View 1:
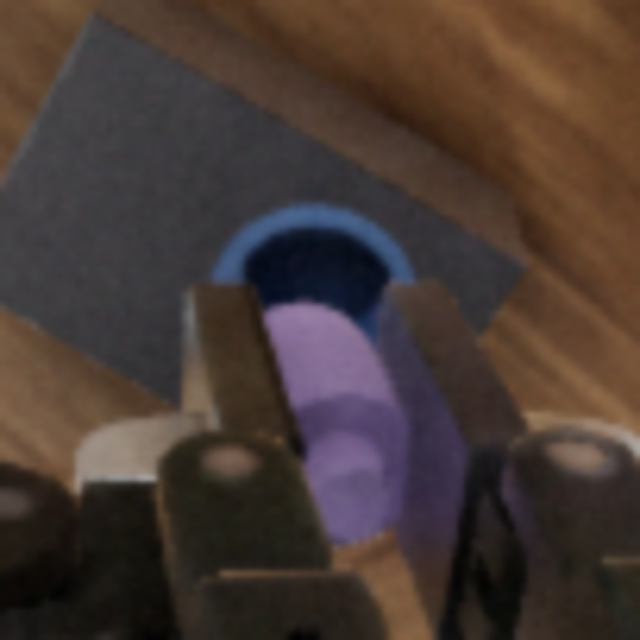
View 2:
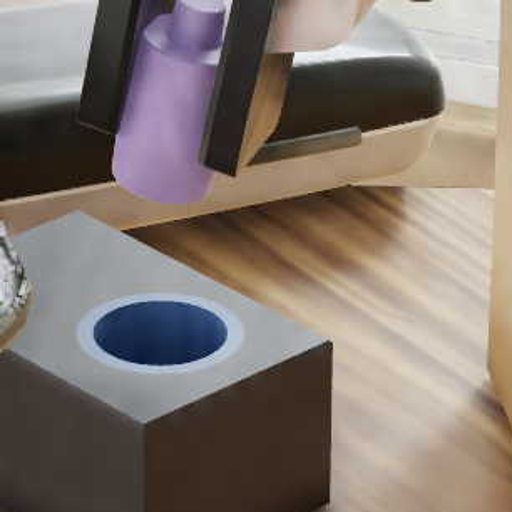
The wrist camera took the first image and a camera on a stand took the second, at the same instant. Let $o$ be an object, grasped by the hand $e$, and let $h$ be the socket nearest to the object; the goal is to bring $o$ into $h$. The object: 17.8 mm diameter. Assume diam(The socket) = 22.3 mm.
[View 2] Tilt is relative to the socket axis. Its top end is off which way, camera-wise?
Toward the camera.
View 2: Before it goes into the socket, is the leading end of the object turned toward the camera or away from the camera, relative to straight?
away
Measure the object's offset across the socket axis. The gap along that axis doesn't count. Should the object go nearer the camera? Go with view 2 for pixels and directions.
Yes
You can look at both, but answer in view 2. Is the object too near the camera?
No
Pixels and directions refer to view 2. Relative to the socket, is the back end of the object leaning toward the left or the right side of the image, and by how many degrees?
Toward the right side, 11.4 degrees
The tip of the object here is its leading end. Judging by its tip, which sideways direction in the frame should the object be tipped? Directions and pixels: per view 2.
Right
